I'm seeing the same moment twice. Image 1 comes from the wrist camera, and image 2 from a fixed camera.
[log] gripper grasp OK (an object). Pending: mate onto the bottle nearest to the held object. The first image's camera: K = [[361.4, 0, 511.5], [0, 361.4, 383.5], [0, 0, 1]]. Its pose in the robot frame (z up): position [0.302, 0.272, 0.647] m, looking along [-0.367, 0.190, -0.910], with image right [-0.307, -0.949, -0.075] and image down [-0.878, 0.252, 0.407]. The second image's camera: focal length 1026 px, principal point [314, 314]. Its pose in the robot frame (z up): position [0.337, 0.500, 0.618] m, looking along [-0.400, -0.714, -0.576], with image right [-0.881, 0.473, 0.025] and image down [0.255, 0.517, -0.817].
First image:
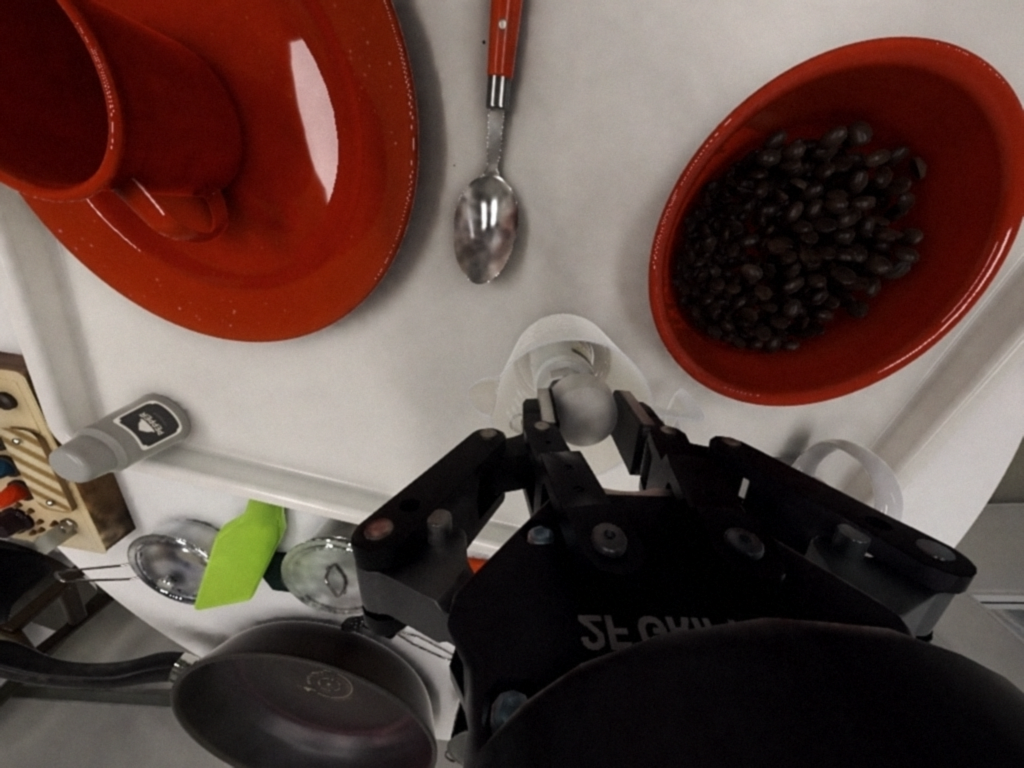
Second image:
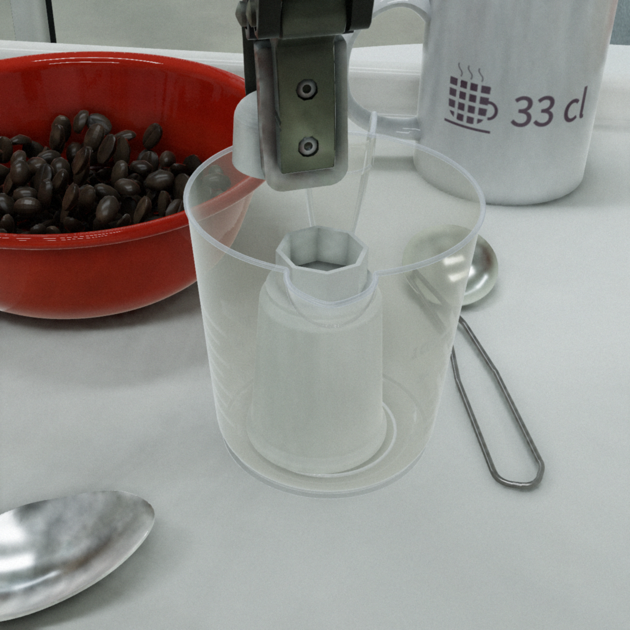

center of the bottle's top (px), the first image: [565, 395]
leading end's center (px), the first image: [579, 405]
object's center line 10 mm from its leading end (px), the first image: [583, 414]
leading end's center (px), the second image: [291, 155]
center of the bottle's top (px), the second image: [322, 248]
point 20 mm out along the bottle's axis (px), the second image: [324, 186]
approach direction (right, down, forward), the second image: [-0.02, 0.82, 0.58]
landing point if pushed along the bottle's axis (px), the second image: [290, 243]
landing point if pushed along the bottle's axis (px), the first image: [574, 382]
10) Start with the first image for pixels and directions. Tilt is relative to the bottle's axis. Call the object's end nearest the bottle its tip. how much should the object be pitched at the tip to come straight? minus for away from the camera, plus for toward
+3°
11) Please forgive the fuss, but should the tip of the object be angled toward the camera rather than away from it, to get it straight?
Yes
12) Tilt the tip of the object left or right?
Right
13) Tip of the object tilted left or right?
Left
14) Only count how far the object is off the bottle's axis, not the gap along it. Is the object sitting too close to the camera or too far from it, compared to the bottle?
Too close
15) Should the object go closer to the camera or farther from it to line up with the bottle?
Farther
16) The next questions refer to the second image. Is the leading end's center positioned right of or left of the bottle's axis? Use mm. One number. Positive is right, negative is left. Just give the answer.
-9.1
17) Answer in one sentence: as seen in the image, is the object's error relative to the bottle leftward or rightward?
Its error is leftward.
